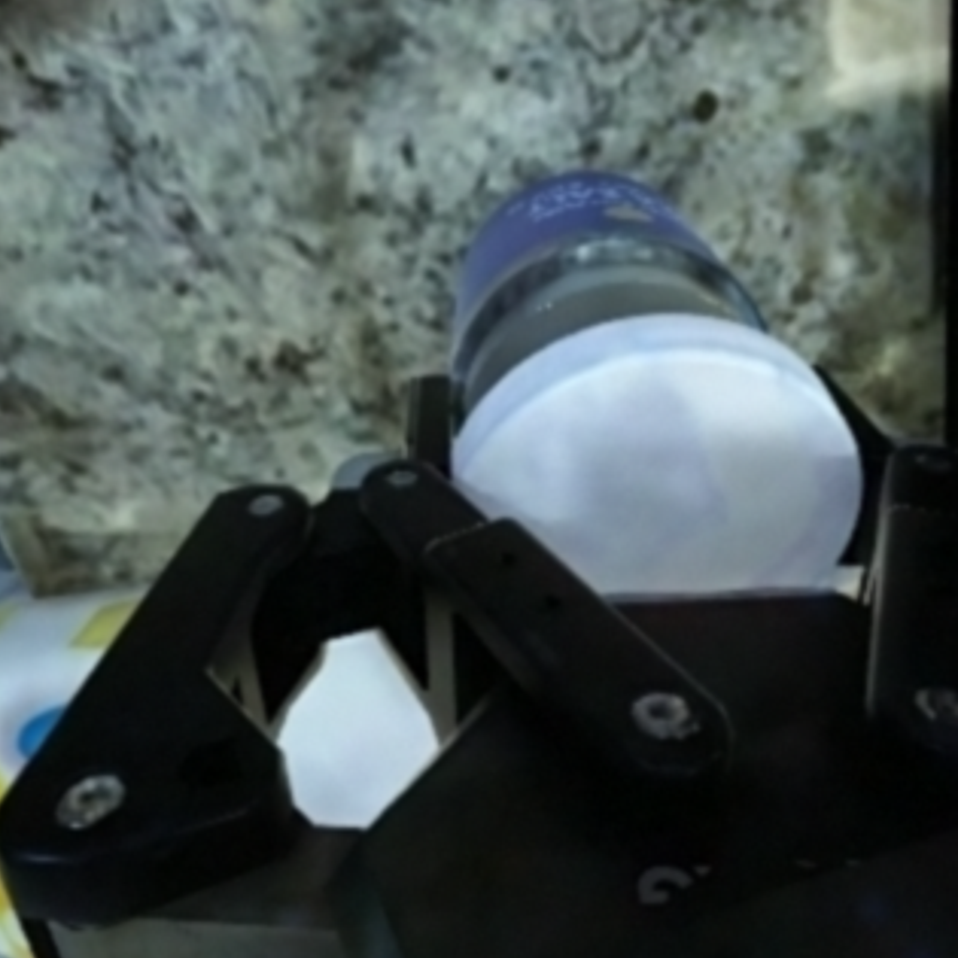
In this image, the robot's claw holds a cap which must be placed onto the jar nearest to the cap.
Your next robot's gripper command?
Tilt the cap's tail end 9° nearer to the camera, pivoting on its leading end. Shift the cap 2.9 mm nearer to the camera. Then push it straight on.
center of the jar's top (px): (621, 435)
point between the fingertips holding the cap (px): (606, 405)
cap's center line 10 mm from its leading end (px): (652, 529)
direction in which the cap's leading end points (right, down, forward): [-0.05, -0.56, 0.82]
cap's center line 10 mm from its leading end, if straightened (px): (650, 521)
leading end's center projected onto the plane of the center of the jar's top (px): (626, 448)
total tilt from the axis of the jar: 9°
